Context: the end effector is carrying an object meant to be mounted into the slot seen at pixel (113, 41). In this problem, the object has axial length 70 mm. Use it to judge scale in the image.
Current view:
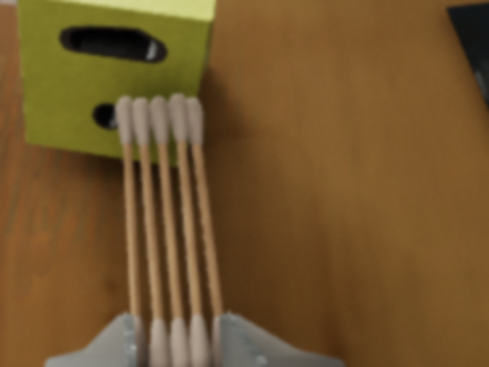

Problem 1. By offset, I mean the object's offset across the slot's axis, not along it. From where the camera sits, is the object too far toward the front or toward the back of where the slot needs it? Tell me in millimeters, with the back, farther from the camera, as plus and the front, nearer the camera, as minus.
+7 mm
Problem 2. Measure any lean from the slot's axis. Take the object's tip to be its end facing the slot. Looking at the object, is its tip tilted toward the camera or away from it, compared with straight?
toward
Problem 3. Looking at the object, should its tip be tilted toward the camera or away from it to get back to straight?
away
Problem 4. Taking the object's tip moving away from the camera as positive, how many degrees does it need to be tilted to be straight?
12°
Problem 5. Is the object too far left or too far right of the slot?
right
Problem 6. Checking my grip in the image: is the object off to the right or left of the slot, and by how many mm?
Right, 13 mm
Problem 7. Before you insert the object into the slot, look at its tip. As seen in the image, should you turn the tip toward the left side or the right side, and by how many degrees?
The right side, 14 degrees
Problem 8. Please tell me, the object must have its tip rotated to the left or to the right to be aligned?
To the right.
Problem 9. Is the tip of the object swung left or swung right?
It's swung left.
